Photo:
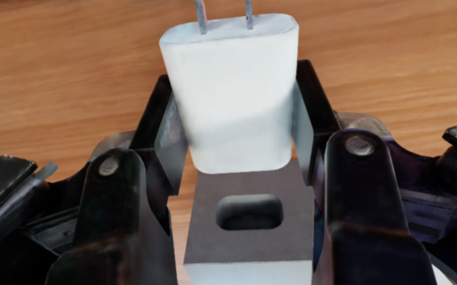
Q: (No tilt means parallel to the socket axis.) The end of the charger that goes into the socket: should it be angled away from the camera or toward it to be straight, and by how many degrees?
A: Away from the camera, 2°
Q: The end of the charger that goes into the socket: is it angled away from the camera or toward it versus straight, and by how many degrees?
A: Toward the camera, 2°
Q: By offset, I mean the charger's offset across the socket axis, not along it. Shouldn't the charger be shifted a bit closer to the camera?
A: No
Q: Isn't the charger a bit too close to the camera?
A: Yes
